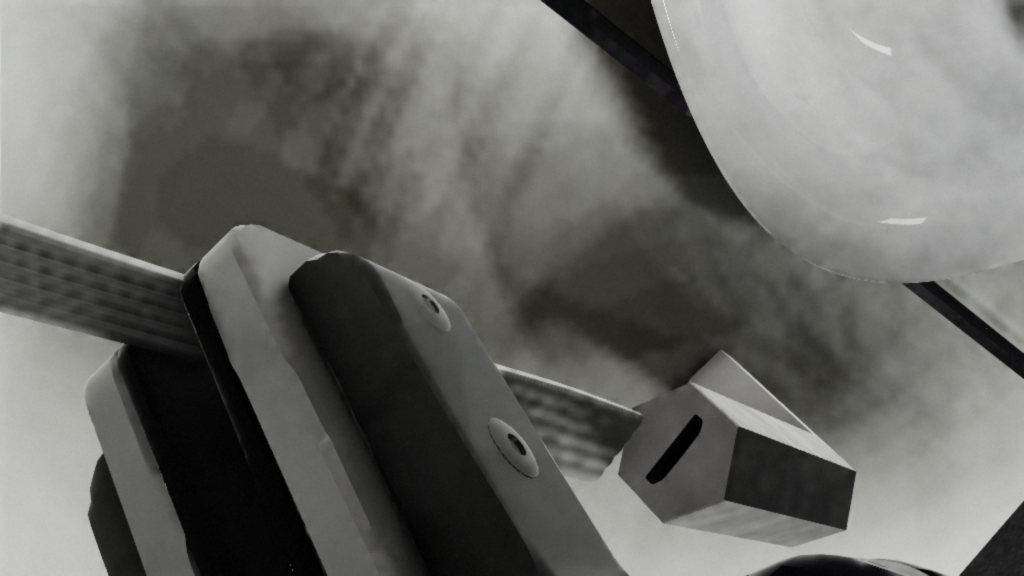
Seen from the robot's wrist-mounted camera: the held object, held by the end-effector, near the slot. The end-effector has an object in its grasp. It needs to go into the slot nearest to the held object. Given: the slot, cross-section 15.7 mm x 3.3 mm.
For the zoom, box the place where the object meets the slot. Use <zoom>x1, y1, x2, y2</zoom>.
<zoom>430, 166, 840, 576</zoom>
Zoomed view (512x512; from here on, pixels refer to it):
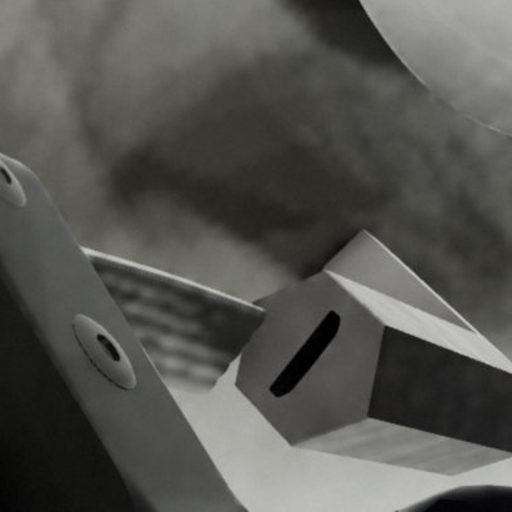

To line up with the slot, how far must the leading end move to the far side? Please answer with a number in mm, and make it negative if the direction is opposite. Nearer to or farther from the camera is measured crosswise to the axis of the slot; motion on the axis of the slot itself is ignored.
1.6

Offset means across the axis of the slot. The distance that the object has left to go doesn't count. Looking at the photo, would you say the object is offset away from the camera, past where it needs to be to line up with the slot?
No

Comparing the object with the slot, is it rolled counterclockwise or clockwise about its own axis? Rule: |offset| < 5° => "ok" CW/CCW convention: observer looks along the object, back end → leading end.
ok

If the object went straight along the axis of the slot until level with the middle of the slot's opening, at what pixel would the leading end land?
[311, 375]

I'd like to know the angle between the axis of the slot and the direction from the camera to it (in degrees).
30

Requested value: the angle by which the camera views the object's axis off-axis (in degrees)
23

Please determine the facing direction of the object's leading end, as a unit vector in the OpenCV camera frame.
[0.47, 0.26, 0.84]

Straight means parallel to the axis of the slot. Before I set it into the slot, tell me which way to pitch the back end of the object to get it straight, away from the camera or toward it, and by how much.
Away from the camera by 10°

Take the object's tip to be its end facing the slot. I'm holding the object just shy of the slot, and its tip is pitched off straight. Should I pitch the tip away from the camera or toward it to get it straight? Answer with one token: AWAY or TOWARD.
TOWARD

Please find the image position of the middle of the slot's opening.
[306, 356]

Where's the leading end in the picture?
[235, 353]

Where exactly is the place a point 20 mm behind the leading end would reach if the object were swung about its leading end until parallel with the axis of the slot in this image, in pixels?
[148, 329]

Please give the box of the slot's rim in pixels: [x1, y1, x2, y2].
[270, 311, 340, 396]
